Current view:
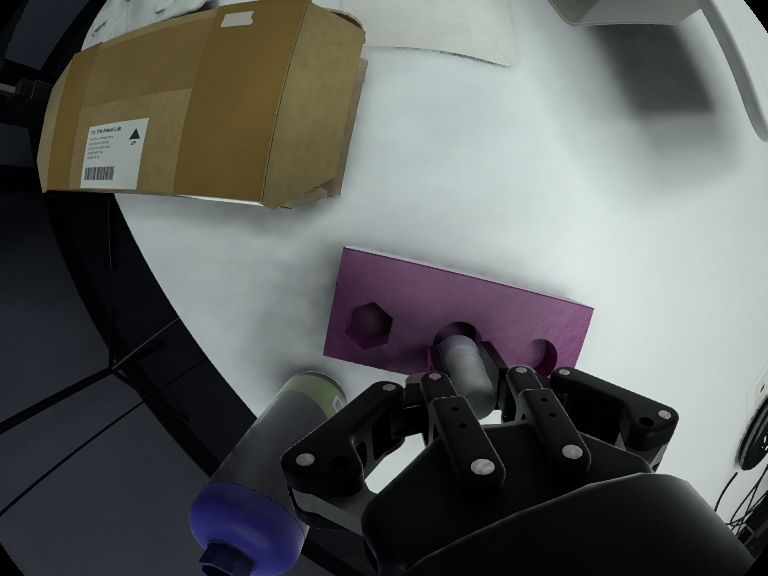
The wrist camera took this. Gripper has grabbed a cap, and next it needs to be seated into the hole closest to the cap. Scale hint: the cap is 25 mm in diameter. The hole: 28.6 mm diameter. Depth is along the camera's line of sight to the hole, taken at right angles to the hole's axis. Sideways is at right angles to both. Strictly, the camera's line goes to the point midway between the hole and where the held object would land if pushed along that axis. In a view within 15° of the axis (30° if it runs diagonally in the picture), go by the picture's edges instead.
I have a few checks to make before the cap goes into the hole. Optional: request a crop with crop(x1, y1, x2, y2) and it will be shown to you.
crop(400, 290, 530, 420)
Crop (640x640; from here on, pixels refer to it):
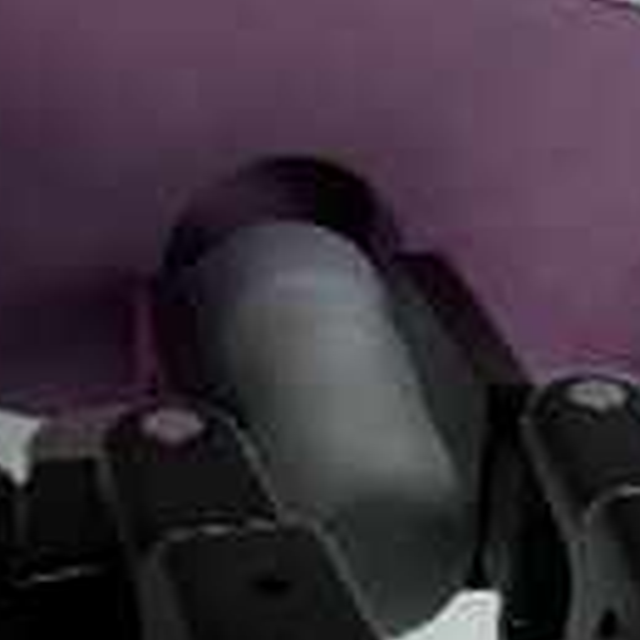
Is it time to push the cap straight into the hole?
No. Swing the cap's back end 4° toward the viewer, pivoting on its leading end. Move the cap 3.1 mm to the right and 4.2 mm toward the viewer. Then guide it straight in.
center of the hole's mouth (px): [285, 275]
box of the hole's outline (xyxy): [161, 155, 406, 390]
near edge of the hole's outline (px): [235, 168]
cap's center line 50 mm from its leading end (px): [373, 560]
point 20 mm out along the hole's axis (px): [316, 339]
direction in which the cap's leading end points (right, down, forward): [0.03, -0.22, 0.97]
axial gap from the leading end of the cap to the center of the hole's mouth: 1.0 mm
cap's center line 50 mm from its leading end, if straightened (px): [364, 525]
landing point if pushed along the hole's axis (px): [275, 318]
